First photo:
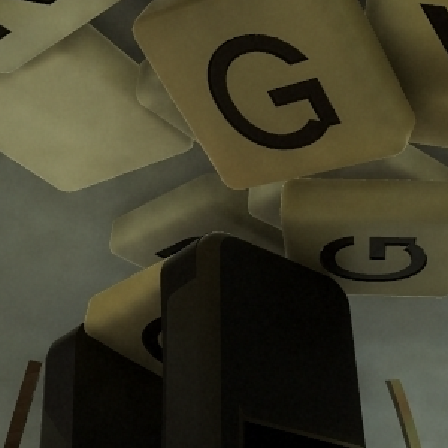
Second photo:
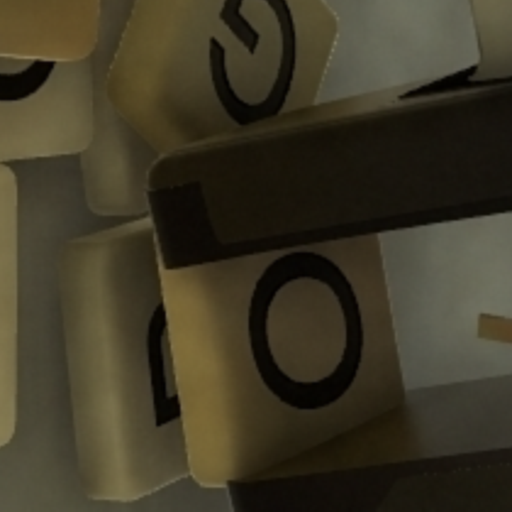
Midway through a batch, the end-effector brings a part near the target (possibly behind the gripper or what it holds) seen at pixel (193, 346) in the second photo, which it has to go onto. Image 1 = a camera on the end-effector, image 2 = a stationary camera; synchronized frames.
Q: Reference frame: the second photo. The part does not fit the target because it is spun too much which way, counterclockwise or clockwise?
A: clockwise
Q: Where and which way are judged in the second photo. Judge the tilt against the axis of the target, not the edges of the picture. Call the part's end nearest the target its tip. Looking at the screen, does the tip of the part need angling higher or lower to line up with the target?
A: Higher
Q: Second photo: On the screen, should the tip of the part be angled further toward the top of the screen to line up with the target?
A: Yes
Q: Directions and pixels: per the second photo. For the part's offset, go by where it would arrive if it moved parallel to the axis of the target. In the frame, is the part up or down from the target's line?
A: It's up from the line in the frame.
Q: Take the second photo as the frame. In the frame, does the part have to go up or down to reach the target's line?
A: It has to go down in the frame.
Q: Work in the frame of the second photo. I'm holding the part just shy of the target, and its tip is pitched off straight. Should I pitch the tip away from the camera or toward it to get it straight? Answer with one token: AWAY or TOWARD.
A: TOWARD
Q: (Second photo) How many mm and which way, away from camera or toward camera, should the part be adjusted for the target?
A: 2.7 mm away from the camera.
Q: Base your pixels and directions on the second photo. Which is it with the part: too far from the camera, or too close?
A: Too close to the camera, 2.7 mm.
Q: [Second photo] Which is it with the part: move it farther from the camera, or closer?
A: Move it farther from the camera, 2.7 mm.
